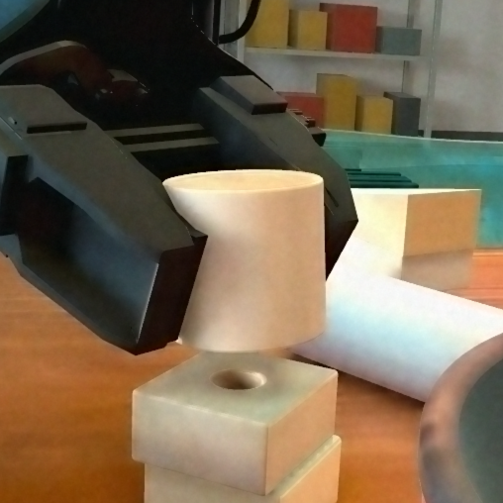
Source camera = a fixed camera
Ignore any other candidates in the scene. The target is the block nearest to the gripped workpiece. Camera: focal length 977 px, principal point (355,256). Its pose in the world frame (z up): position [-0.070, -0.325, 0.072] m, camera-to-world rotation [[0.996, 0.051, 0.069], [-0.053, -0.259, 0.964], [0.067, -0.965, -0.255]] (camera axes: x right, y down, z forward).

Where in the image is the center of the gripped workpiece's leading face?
(248,330)

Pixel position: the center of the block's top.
(239,379)

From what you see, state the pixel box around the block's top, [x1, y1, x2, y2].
[129, 342, 340, 425]

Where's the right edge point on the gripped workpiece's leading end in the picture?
(326,327)

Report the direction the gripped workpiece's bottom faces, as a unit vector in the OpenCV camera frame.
[0.01, 0.98, 0.21]

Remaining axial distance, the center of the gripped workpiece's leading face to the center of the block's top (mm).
10.8 mm

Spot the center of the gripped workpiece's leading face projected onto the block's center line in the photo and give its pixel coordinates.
(241,327)

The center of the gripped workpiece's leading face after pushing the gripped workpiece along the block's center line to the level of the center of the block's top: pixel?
(246,382)

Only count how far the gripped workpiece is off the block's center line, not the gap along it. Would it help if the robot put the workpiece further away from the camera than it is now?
Yes

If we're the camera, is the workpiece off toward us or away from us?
toward us

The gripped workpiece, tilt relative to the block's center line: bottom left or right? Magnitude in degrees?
4 degrees right

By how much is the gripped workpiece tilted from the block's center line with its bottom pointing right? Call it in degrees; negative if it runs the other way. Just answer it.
4

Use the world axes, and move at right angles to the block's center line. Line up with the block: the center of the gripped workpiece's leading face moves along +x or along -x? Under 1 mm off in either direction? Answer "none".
-x

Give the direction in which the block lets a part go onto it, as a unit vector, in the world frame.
[0.00, 0.00, -1.00]

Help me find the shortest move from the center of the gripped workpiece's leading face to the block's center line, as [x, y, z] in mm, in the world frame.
[-1.4, 1.4, 0.0]

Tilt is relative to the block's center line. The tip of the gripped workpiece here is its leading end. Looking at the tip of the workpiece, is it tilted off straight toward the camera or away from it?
Toward

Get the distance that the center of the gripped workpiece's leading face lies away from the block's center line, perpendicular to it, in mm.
2.0
